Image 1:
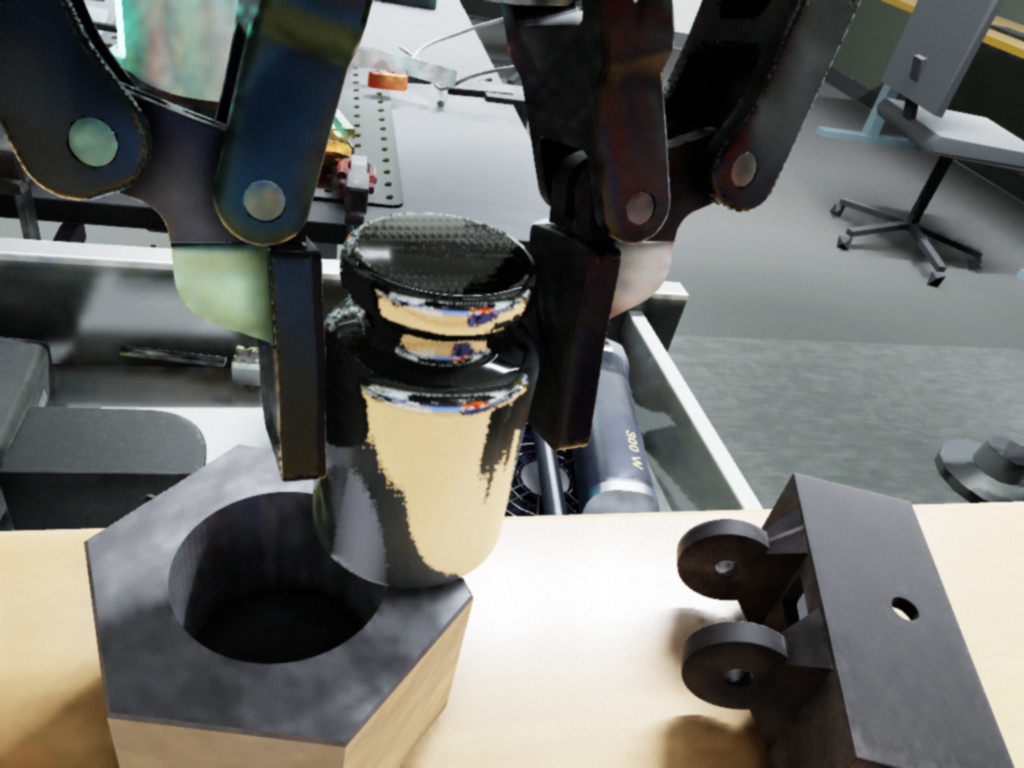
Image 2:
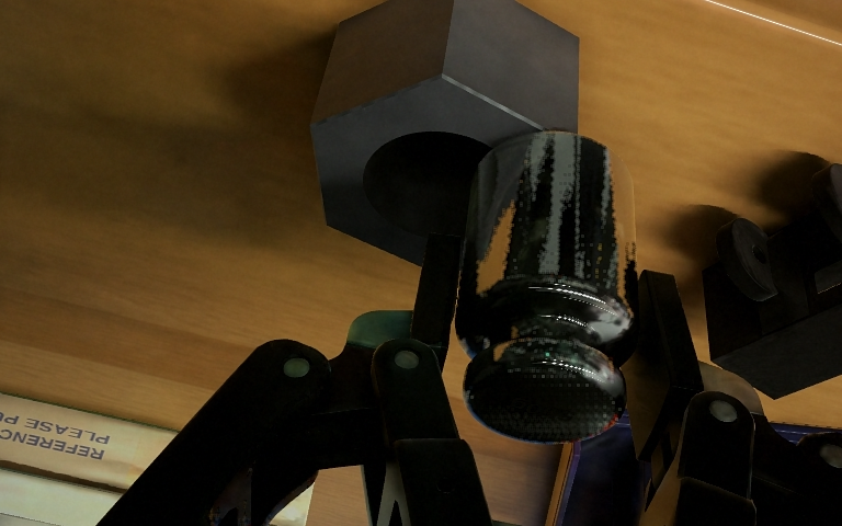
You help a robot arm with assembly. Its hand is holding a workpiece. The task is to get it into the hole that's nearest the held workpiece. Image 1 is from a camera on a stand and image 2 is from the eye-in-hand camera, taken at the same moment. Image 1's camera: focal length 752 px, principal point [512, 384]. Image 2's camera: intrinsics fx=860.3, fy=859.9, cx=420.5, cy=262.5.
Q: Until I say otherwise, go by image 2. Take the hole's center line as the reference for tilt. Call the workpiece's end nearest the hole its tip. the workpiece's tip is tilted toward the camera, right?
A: no
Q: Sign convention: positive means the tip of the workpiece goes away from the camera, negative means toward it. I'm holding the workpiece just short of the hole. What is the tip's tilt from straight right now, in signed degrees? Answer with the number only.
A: 2
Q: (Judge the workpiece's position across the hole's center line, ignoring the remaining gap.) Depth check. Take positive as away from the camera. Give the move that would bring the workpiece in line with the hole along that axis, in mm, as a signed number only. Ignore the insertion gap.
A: +4
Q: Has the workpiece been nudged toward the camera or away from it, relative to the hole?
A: Toward it
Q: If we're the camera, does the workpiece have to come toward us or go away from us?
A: away from us
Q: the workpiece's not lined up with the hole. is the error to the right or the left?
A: to the right
